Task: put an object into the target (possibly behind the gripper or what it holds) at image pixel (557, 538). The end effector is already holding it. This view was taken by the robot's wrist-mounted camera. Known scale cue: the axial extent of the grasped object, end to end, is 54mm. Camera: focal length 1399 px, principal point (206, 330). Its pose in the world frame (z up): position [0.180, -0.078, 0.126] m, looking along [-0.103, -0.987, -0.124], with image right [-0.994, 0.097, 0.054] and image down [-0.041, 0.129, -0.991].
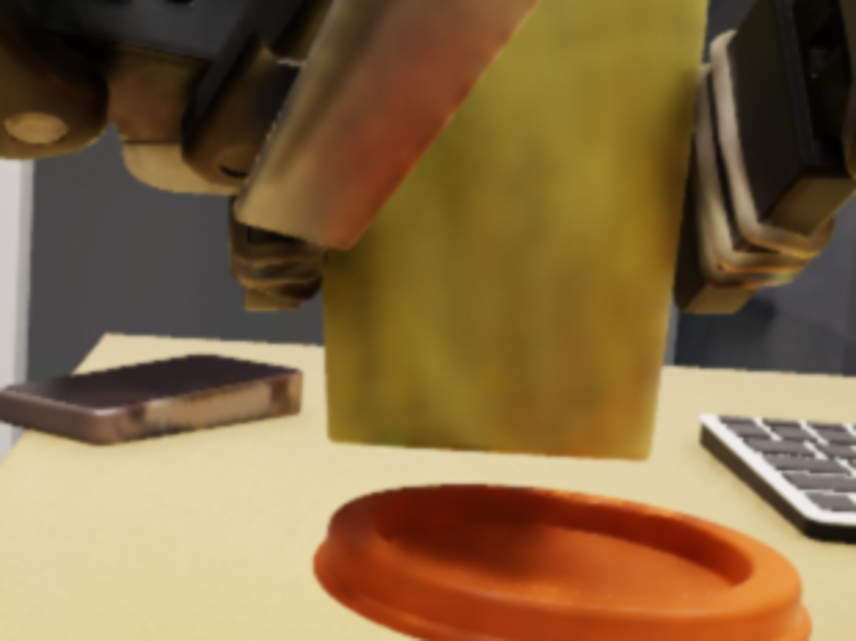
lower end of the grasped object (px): (485, 452)
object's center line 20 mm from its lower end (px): (492, 279)
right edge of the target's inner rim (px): (751, 559)
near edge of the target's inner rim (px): (559, 591)
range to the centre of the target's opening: 15.8 cm
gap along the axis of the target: 7.0 mm
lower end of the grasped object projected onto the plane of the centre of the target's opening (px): (480, 512)

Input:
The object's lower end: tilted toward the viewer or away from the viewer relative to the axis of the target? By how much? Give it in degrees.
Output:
11 degrees toward

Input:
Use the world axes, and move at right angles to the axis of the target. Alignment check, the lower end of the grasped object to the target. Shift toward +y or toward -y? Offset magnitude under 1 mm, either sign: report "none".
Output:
+y

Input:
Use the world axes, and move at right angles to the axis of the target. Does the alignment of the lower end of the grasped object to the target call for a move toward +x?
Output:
no

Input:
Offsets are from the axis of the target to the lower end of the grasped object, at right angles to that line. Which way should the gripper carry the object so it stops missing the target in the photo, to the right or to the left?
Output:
It should carry it to the right.

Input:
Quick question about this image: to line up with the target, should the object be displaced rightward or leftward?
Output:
It should be displaced rightward.

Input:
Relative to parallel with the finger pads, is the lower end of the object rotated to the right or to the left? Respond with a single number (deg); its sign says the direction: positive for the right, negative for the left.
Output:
-3

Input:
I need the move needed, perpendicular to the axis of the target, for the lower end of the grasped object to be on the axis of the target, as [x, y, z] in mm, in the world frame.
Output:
[-5.5, 10.4, 0.0]

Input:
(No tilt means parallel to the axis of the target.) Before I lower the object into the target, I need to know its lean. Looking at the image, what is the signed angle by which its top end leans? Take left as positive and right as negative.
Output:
2°

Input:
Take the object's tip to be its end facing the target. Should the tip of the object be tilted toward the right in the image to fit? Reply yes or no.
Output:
no

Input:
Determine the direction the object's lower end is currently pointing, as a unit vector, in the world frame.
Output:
[0.03, 0.20, -0.98]

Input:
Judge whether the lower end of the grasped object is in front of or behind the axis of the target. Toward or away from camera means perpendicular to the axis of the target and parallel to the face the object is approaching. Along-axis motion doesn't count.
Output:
behind

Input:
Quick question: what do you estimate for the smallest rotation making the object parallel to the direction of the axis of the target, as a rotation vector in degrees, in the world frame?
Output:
[-11, 2, 0]
